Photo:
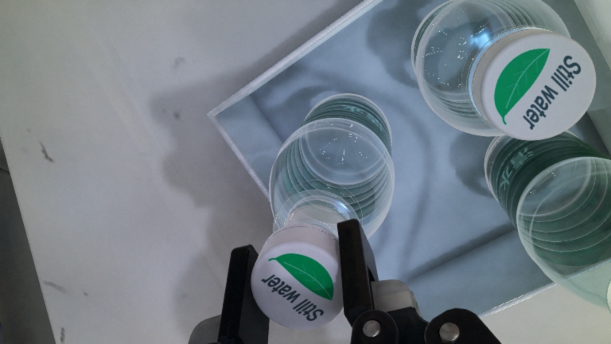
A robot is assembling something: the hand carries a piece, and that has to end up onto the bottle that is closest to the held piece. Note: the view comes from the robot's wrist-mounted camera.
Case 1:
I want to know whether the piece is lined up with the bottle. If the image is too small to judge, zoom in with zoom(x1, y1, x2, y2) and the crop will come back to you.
zoom(230, 170, 380, 320)
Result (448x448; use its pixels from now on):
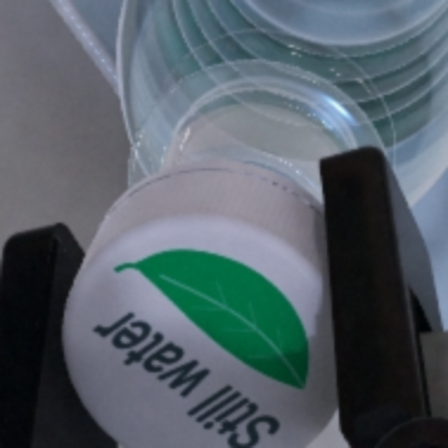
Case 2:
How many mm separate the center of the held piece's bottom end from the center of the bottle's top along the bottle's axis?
4 mm
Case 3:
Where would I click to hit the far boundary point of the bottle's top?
(212, 331)
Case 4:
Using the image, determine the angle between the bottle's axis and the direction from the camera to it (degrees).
29°
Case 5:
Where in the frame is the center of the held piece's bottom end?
(223, 288)
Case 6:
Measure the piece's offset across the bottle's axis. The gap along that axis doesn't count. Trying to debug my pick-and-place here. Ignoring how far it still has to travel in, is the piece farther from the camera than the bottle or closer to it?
Farther
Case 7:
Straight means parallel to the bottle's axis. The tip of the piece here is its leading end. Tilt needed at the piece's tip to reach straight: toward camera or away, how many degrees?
Toward, 3°
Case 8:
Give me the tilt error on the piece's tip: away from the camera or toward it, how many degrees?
Away from the camera, 3°
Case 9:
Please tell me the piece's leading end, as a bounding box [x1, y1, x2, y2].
[87, 158, 362, 411]
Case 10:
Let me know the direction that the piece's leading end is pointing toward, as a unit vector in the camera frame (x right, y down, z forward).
[0.14, -0.26, 0.96]
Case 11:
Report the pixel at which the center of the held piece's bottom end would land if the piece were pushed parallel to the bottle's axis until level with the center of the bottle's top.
(229, 270)
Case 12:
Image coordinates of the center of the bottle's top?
(240, 244)
